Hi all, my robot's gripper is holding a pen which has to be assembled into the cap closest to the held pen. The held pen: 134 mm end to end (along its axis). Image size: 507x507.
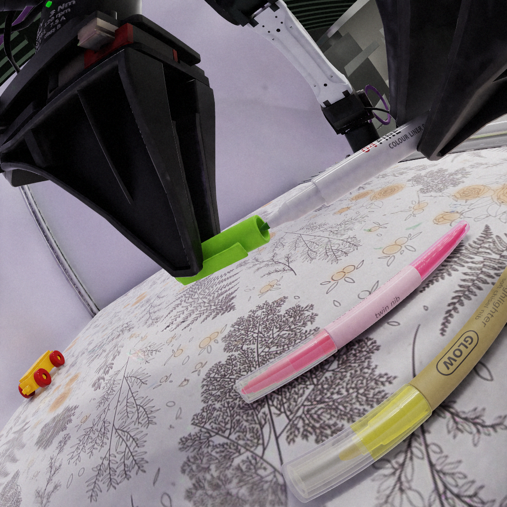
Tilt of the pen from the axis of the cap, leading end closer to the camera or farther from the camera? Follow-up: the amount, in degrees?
closer, 9°
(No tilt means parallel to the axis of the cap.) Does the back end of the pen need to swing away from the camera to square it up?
No
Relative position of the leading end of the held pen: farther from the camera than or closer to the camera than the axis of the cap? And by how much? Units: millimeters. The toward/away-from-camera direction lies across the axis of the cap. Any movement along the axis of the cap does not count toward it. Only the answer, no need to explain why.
closer, 5.3 mm
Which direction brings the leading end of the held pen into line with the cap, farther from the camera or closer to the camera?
farther
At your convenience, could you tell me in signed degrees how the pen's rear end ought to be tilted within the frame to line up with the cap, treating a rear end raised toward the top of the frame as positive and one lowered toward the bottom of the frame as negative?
-6°
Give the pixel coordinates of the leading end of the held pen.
(260, 230)
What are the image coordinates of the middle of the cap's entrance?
(262, 228)
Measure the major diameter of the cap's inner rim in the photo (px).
23 px
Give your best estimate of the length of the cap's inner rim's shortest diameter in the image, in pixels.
7 px
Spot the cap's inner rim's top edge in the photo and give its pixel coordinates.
(257, 217)
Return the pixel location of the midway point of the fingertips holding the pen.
(408, 135)
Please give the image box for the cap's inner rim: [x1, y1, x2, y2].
[256, 218, 268, 238]
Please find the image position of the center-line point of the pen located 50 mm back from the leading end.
(381, 154)
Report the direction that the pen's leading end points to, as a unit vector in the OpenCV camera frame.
[-0.83, 0.51, 0.23]
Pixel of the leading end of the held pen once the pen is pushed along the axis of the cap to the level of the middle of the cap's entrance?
(258, 231)
